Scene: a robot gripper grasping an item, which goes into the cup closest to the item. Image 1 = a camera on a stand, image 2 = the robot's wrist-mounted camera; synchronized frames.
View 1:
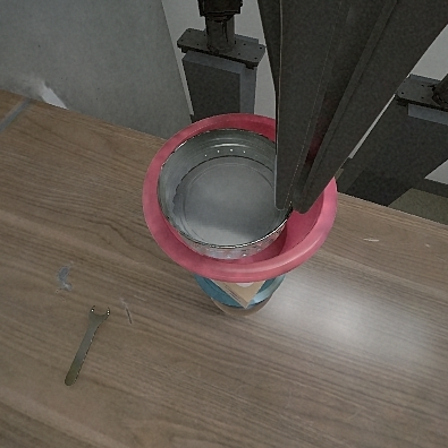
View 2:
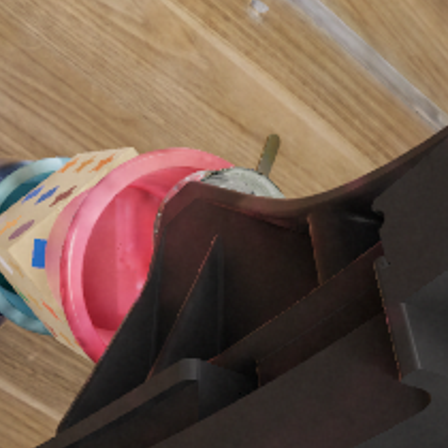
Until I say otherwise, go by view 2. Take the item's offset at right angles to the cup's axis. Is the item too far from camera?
Yes

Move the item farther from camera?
No

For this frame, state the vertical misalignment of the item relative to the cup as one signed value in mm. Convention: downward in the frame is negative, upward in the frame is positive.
+12 mm

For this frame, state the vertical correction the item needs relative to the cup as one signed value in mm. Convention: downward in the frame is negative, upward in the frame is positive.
-12 mm

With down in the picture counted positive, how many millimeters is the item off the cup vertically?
-12 mm
